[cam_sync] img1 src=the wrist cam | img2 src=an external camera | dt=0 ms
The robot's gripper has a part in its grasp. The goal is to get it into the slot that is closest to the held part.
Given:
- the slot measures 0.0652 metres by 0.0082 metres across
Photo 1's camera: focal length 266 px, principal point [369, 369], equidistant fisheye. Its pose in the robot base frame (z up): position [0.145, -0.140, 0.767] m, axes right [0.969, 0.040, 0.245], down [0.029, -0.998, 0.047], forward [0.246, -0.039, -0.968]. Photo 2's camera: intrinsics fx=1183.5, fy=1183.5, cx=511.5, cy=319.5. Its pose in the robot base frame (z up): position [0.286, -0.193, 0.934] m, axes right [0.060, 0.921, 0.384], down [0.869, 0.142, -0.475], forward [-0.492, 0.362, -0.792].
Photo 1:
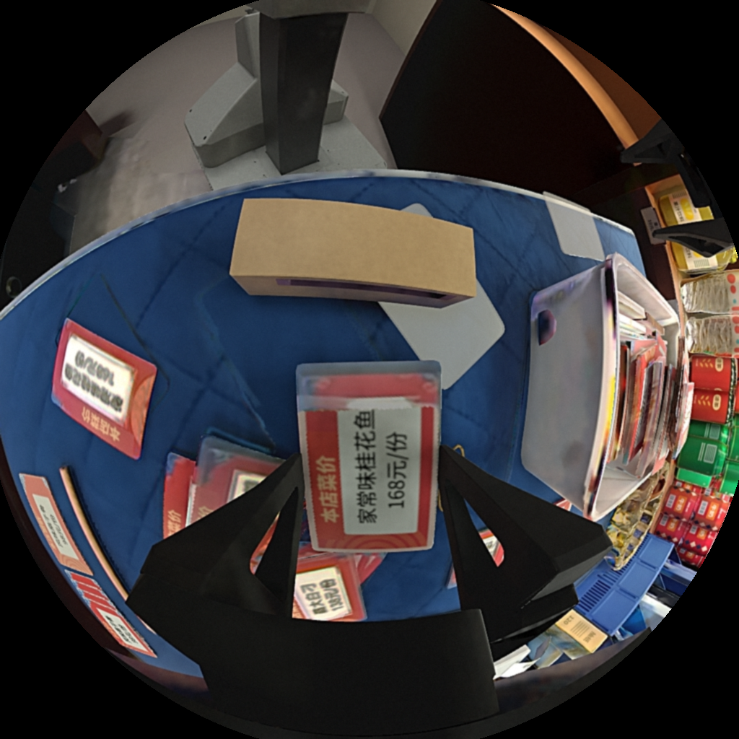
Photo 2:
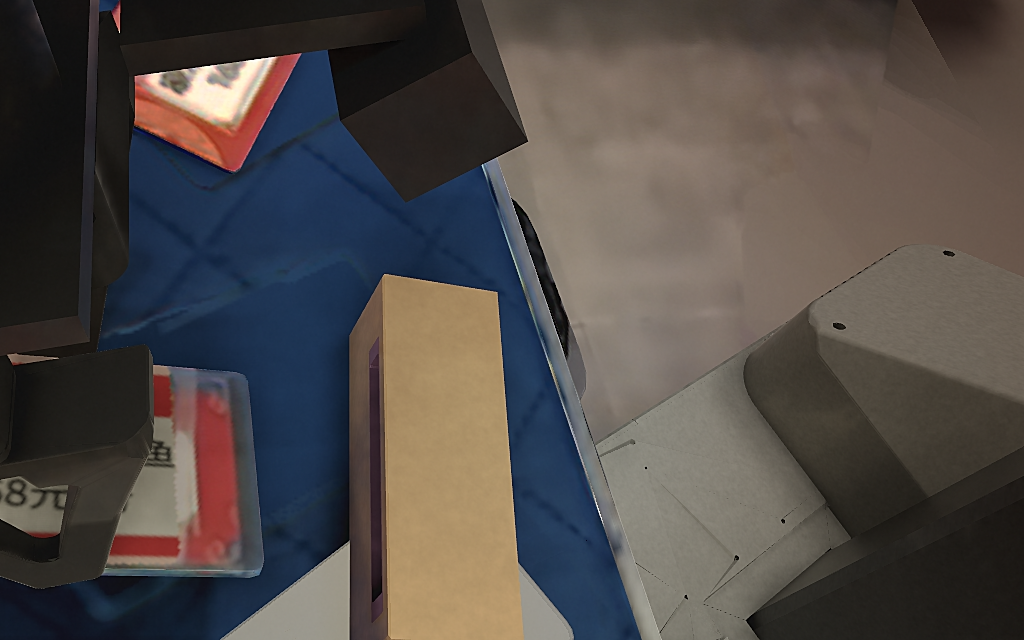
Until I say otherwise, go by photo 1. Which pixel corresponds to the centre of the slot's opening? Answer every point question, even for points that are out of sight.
[370, 287]
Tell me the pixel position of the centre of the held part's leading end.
[367, 361]
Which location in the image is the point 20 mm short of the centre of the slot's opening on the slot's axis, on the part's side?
[368, 336]
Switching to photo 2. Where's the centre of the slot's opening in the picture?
[375, 472]
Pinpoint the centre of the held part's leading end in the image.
[254, 468]
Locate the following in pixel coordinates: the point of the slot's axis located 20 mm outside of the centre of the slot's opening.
[297, 464]
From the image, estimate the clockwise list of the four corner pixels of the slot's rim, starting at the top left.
[378, 352], [382, 592], [372, 603], [369, 366]
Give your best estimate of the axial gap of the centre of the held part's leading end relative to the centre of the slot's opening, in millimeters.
29.8 mm
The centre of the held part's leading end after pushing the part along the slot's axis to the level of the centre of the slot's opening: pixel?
[371, 480]
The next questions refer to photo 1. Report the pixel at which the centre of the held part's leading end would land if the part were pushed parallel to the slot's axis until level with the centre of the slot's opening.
[370, 289]
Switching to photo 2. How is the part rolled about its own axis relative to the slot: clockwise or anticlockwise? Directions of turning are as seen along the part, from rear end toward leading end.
Anticlockwise
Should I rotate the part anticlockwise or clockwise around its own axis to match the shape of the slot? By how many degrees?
Clockwise, 13°
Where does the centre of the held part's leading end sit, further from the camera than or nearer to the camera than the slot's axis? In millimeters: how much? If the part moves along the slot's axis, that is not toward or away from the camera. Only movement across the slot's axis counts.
Further, 2.5 mm
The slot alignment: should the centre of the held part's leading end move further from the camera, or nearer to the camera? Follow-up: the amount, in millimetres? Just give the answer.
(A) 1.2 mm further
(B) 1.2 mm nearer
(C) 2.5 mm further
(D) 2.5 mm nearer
D
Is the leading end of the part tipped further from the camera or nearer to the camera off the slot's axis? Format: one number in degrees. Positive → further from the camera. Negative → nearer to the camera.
3
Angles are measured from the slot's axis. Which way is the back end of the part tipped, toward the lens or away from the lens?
Toward the lens
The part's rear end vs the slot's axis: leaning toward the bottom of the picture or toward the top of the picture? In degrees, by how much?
Down, 2°
